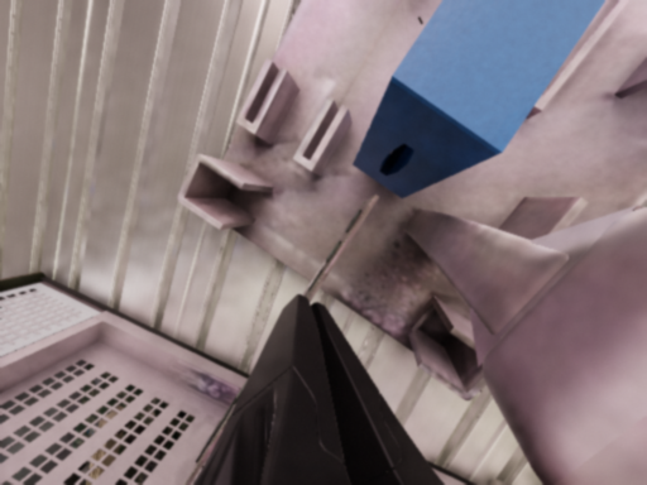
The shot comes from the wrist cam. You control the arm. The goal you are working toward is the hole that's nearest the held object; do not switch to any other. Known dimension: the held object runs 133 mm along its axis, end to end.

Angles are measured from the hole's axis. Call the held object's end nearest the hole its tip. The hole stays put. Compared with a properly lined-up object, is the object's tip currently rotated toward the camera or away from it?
The tip is rotated 3° toward the camera.

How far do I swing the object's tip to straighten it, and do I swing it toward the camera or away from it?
3°, away from the camera
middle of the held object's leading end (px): [370, 199]
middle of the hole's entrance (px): [394, 162]
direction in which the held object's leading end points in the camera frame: [0.54, -0.84, -0.07]
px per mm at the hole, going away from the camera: 1.0
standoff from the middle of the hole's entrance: 17.5 mm
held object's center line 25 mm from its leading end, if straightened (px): [335, 251]
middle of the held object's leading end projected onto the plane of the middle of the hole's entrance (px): [394, 163]
